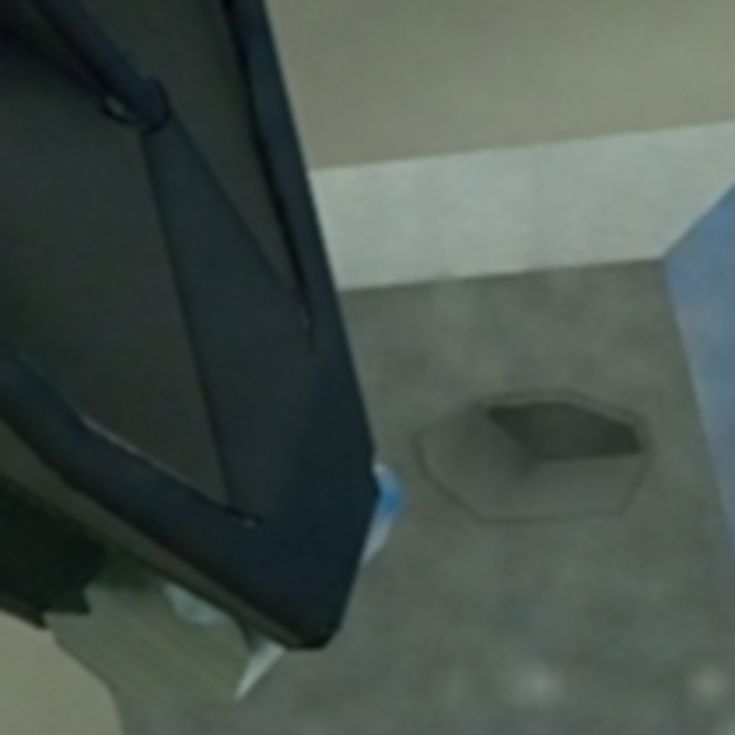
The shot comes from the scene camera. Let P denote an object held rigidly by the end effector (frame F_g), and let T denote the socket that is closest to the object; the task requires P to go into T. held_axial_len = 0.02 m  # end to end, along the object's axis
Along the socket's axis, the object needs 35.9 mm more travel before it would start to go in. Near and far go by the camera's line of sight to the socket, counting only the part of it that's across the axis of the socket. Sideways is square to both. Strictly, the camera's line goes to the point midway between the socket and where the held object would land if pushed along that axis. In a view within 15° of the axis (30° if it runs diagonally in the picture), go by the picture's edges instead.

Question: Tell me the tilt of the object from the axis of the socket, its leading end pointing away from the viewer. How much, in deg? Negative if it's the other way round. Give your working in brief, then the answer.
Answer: If it were straight, the object would be seen about 36° from end-on
It's seen about 52° from end-on
Its rear end leans 52 - 36 = 16° away from the viewer, so its leading end points toward the viewer
So: -16
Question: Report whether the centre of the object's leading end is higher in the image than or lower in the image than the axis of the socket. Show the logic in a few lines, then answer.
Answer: Leading end at [303, 486], socket at [535, 456]
Gap along the axis ≈ 35.9 mm
Pushed straight in, it lands at [496, 306]
Its miss has a component of 133.7 px toward the top of the picture
Scale that way ≈ 12.37 px/mm
Offset = 133.7 / 12.37 = 10.8 mm
So: Higher
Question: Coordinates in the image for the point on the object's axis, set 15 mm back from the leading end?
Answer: [186, 607]
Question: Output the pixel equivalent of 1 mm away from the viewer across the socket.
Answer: 10.3
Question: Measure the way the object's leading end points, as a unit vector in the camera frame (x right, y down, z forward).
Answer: [0.51, -0.53, 0.68]
